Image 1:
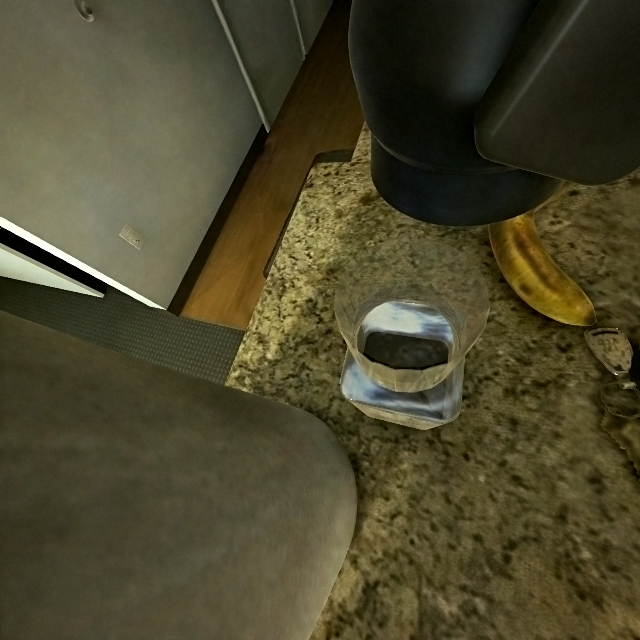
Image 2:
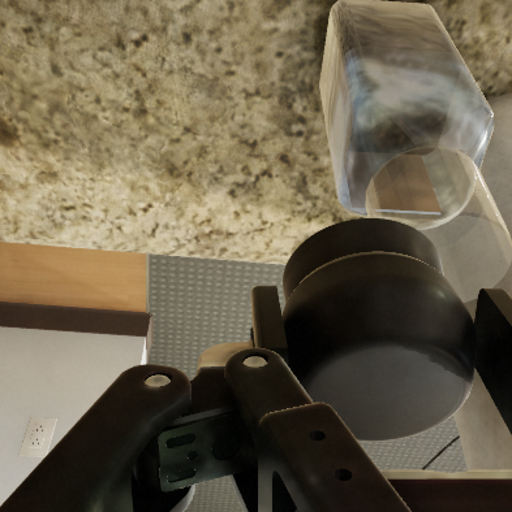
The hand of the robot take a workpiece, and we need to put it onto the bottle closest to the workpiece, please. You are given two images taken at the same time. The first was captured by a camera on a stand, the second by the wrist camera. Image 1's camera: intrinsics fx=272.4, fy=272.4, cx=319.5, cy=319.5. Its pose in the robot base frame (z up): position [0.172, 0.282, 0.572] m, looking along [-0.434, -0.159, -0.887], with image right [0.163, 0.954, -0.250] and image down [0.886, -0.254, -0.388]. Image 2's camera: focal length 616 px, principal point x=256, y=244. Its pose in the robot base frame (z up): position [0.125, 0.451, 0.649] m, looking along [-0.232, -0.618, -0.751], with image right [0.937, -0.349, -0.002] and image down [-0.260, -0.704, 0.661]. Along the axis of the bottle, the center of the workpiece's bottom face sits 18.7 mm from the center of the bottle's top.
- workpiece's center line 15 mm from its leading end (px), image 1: x=479, y=89
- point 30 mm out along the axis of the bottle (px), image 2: x=469, y=333
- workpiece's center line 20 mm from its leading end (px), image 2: x=370, y=329
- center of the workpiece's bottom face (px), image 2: x=361, y=279
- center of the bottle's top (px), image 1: x=405, y=295
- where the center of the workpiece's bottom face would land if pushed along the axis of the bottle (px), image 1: x=450, y=208
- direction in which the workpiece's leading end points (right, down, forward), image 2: [0.00, -0.64, 0.77]
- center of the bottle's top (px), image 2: x=446, y=265
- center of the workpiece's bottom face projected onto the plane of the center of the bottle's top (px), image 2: x=354, y=239
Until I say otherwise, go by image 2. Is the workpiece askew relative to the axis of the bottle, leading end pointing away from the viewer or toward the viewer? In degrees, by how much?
1° away
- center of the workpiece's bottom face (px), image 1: x=462, y=154
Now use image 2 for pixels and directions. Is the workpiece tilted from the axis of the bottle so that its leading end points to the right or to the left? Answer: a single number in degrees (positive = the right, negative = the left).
-1
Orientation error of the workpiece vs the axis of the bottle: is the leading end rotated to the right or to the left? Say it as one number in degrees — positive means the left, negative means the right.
1
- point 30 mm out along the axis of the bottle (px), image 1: x=410, y=224
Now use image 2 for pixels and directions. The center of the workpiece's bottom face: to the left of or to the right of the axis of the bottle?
left
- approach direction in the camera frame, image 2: [0.00, -0.66, 0.75]
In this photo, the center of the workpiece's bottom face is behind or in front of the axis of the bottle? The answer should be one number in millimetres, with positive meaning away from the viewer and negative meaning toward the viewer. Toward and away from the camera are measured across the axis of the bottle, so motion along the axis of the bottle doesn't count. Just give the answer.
-22
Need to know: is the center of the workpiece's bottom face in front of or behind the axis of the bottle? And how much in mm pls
22 mm in front
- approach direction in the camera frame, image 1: [0.25, 0.39, 0.89]
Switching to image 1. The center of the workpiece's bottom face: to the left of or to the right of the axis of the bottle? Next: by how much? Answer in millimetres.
8 mm right
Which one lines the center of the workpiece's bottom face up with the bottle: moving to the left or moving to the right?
left
